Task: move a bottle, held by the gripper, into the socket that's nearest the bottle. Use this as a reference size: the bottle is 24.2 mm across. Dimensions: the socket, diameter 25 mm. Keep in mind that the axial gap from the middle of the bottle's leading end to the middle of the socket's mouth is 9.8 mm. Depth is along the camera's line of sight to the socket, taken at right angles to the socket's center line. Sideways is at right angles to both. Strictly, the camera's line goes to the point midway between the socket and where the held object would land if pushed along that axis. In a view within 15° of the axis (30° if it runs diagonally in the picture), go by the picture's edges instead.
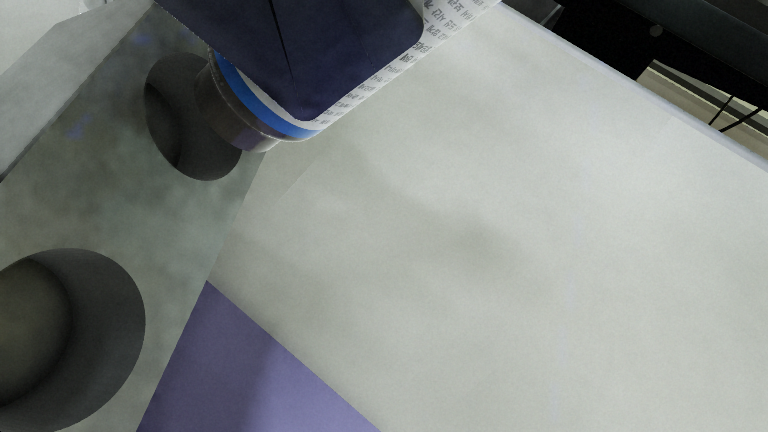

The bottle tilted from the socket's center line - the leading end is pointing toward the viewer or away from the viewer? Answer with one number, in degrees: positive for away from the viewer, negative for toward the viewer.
2
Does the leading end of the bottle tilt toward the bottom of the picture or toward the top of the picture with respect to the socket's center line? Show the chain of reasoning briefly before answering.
Leading end at (239, 109)
10 mm back along its center line: (272, 80)
If it were straight, that would be at (282, 100)
The difference has a component of 22.2 px toward the top of the picture
At about 5.91 px/mm, that's 22.2 / 5.91 = 3.8 mm
Its back end leans asin(3.8 / 10) = 22° that way, so its leading end points toward the bottom of the picture
Answer: Down
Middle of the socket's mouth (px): (200, 117)
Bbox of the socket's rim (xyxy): [143, 52, 244, 180]
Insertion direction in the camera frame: [-0.91, 0.06, 0.41]
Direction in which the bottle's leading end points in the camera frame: [-0.76, 0.40, 0.52]
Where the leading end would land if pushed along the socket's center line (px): (200, 117)
